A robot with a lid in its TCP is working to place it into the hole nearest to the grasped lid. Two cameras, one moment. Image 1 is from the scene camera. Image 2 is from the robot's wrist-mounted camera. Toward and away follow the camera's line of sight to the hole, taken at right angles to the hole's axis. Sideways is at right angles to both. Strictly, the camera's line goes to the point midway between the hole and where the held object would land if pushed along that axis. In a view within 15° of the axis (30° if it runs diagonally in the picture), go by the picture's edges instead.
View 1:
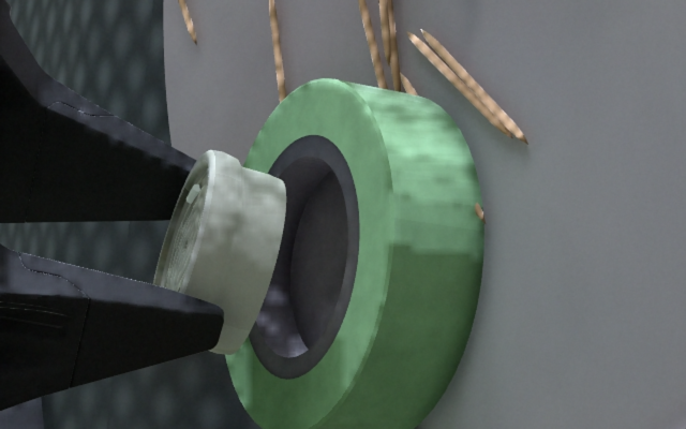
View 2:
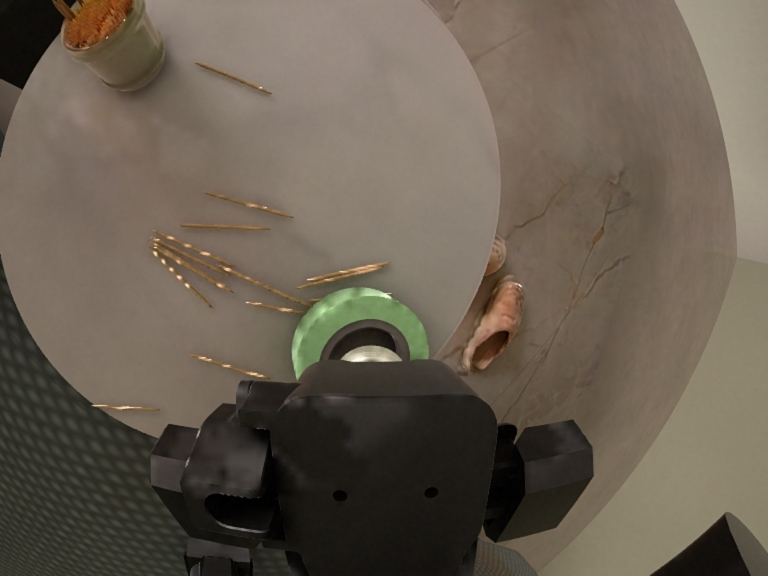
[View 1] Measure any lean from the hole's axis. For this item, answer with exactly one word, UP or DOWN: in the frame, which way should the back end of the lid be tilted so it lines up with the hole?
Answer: DOWN
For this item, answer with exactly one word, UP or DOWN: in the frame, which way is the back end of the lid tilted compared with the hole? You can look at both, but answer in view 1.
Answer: UP
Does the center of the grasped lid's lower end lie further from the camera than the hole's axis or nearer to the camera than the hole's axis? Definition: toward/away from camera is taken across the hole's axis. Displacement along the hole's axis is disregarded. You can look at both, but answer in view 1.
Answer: further
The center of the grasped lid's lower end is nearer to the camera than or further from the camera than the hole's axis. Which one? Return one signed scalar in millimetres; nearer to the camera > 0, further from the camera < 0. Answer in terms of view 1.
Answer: -3
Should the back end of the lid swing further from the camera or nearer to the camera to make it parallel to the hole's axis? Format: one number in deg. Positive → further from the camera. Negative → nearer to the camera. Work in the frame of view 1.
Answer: -14
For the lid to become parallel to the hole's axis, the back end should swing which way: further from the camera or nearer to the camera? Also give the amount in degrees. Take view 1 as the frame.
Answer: nearer, 14°
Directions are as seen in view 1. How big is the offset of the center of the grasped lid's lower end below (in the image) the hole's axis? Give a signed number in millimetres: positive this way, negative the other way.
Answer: 4
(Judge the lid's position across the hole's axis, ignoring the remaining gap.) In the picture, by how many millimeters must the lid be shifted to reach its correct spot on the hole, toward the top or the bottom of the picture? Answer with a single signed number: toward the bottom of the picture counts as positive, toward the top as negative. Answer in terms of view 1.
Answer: -4 mm
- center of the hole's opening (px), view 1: (296, 256)
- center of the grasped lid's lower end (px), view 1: (253, 266)
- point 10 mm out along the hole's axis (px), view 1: (262, 251)
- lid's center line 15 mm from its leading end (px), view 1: (197, 250)
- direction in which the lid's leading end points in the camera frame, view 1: [0.92, 0.28, 0.25]
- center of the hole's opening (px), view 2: (366, 364)
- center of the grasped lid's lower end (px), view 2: (370, 378)
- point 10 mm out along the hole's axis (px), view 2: (370, 371)
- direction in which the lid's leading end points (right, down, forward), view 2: [-0.06, -0.25, 0.97]
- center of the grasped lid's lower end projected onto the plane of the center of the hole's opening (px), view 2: (366, 371)
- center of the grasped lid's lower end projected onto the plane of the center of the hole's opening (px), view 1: (288, 271)
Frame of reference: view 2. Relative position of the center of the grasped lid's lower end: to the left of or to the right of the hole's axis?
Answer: left
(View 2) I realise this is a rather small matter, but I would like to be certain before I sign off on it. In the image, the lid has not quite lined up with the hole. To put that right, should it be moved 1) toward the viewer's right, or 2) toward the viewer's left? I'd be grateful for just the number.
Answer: 1
